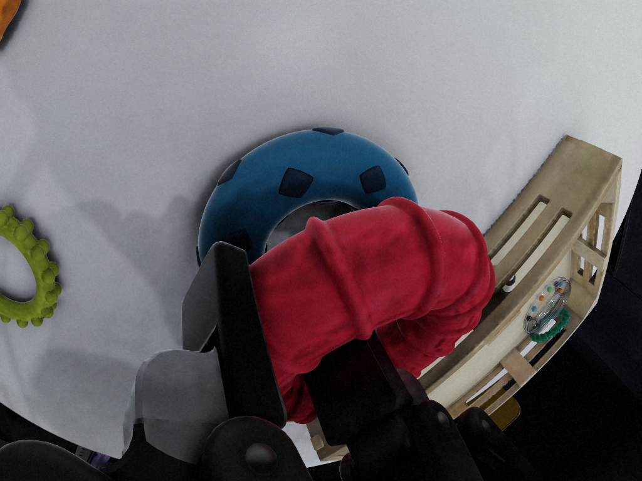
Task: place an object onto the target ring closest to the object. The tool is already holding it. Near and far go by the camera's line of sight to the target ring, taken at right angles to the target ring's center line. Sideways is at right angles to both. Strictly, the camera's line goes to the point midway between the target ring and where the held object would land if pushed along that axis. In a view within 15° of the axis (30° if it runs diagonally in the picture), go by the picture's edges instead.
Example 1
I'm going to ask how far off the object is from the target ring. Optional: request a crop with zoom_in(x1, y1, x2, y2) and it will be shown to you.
zoom_in(110, 80, 490, 460)
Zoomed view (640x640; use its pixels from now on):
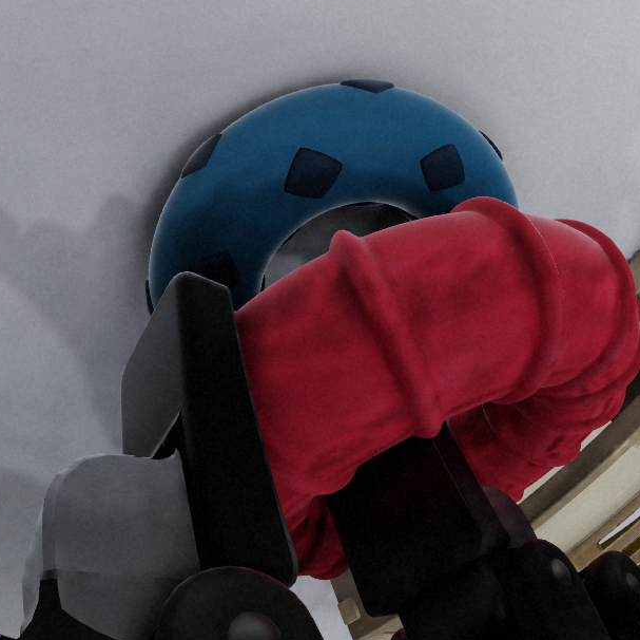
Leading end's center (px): [385, 376]
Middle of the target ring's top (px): [369, 315]
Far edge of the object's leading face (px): [427, 439]
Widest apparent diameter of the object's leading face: 402 px
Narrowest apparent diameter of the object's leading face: 221 px
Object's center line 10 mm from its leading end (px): [406, 416]
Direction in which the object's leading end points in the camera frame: [-0.35, -0.65, 0.67]
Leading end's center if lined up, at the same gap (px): [399, 366]
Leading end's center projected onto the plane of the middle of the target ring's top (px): [356, 324]
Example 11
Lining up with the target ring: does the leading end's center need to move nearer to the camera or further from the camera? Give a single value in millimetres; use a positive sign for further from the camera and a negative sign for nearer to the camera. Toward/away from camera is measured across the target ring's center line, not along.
-0.5
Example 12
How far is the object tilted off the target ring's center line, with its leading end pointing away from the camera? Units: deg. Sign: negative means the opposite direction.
-12
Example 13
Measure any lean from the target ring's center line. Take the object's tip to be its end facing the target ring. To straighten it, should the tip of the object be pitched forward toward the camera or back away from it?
The tip should be pitched back away from the camera.
